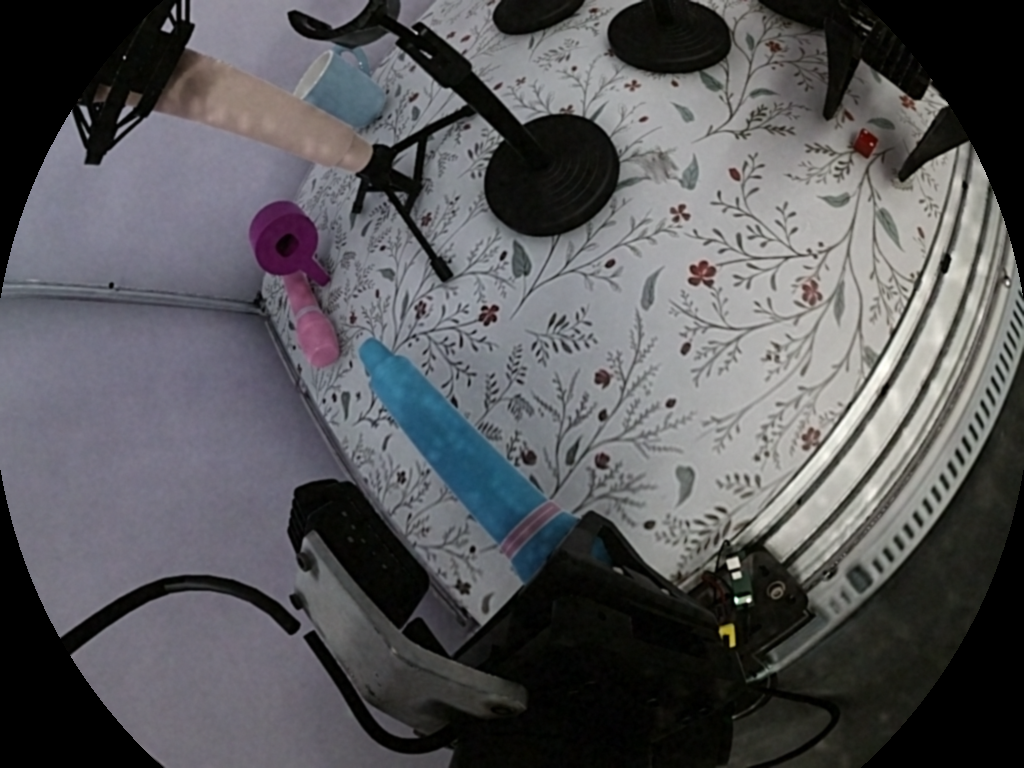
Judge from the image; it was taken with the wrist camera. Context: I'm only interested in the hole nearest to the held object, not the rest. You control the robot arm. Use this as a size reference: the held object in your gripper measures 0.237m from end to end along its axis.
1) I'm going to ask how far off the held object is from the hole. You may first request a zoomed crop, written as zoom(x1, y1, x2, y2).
zoom(200, 160, 530, 490)
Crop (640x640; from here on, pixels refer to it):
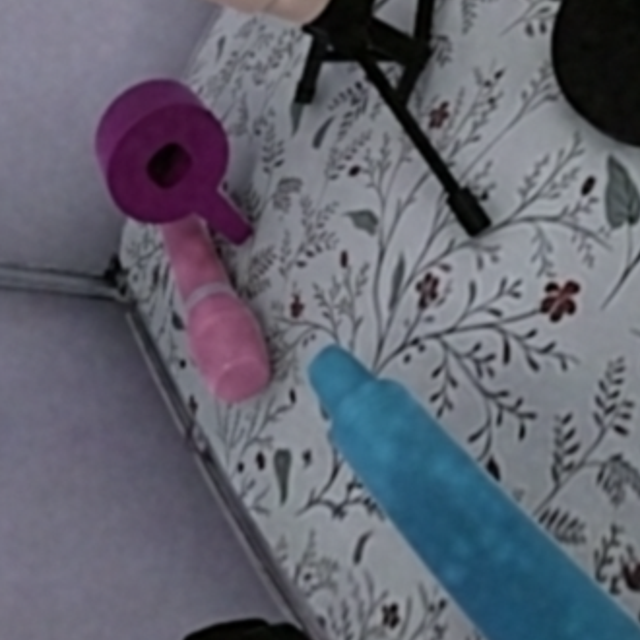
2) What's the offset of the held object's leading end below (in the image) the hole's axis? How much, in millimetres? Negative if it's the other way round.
-4.3
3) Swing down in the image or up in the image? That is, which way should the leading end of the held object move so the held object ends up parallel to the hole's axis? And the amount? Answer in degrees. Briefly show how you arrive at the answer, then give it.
Leading end at [326, 362]
50 mm back along its center line: [391, 441]
If it were straight, that would be at [395, 451]
The difference has a component of 9.5 px up in the image
At about 1.6 px/mm, that's 9.5 / 1.6 = 5.9 mm
Its back end leans asin(5.9 / 50) = 7° that way, so its leading end points down in the image
Final answer: up, 7°
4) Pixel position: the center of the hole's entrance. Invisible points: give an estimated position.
[169, 166]
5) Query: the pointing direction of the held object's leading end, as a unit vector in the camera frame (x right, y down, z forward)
[-0.67, -0.58, 0.46]
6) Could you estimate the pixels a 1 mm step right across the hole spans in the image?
1.7
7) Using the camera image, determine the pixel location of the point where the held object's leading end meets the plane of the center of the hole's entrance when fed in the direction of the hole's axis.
[178, 152]
